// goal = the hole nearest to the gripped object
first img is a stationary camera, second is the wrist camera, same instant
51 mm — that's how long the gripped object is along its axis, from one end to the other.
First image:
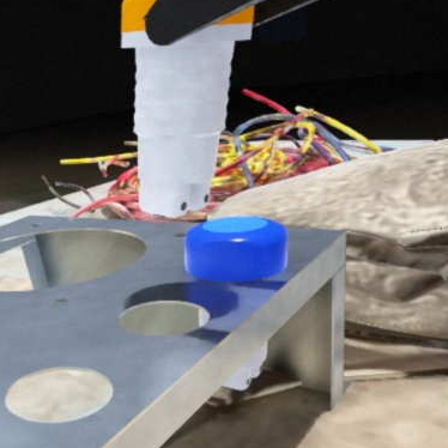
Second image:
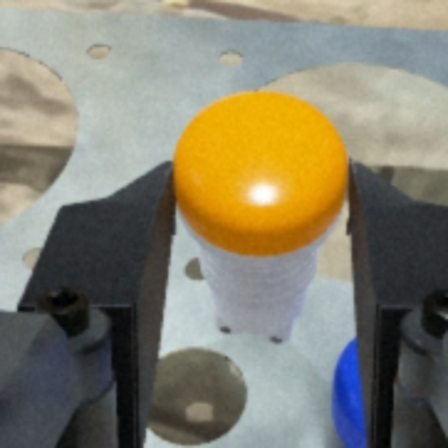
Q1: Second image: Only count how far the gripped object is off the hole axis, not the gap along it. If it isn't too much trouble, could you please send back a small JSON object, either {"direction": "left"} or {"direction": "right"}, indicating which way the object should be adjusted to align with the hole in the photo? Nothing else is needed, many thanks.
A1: {"direction": "left"}
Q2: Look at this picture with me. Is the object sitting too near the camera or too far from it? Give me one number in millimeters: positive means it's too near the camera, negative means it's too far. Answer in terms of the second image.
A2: -1 mm
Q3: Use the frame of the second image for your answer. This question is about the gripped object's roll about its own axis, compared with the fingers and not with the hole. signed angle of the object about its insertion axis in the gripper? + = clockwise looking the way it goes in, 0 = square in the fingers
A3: +11°
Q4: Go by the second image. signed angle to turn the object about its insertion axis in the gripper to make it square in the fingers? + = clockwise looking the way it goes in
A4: -11°
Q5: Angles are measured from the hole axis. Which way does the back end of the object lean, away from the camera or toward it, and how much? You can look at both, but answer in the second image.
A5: Toward the camera, 6 degrees.
